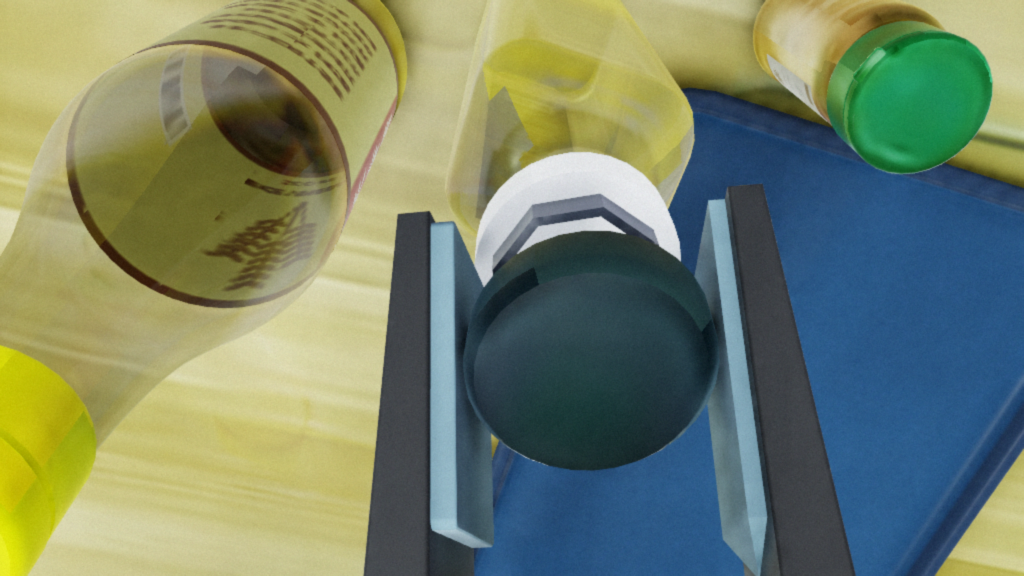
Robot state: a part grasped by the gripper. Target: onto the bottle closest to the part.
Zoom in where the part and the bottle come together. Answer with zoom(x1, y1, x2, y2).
zoom(410, 90, 880, 560)
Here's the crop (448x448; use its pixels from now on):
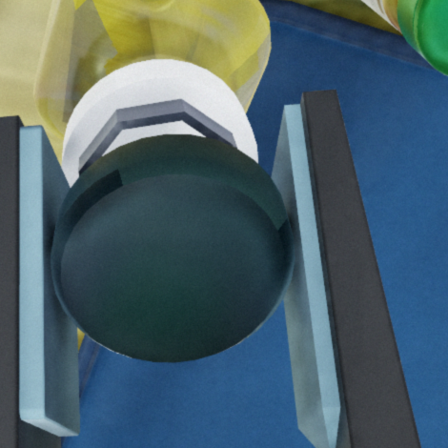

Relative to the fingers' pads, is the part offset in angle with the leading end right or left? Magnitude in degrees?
right, 0.2 degrees

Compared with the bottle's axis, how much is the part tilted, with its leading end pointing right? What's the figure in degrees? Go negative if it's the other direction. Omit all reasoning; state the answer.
+3.4

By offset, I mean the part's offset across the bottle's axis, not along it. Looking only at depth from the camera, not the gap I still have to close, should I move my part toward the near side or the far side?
Toward the far side.

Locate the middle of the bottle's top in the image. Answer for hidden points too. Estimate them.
(161, 189)

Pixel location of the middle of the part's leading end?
(170, 238)

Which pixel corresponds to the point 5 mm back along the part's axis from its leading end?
(170, 258)

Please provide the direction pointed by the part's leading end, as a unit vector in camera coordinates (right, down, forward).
[0.07, -0.45, 0.89]

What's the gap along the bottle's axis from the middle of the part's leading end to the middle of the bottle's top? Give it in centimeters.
1.90 cm

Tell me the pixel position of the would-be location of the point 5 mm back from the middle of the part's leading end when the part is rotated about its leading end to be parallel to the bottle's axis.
(173, 258)

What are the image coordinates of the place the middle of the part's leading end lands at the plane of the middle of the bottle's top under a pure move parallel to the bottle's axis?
(161, 178)
